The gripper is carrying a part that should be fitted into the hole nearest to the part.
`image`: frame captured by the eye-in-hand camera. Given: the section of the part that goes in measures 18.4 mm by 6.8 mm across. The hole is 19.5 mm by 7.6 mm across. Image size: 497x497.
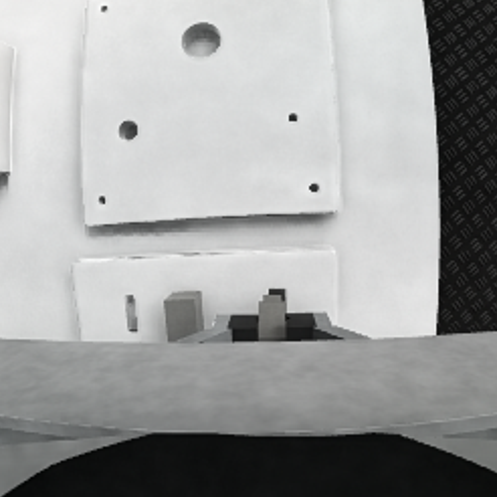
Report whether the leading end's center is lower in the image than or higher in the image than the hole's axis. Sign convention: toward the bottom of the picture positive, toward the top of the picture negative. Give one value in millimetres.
-1.7
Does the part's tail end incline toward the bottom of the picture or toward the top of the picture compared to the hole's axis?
down
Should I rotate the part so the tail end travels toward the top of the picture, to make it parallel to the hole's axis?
yes
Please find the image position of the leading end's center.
(272, 317)
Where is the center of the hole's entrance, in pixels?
(277, 311)
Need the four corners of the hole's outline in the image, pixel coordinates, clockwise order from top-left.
(267, 288), (285, 288), (287, 332), (269, 333)
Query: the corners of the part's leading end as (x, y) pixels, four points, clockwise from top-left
(263, 294), (281, 294), (280, 338), (263, 338)
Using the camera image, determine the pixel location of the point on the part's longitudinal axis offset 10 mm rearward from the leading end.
(272, 328)
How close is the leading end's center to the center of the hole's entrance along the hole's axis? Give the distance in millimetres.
Unclear when looking along the axis: roughly 9 to 27 mm. A look from the side would help.
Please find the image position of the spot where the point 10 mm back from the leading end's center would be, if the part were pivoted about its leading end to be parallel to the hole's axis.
(272, 324)
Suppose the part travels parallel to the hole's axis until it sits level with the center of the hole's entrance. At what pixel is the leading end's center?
(271, 307)
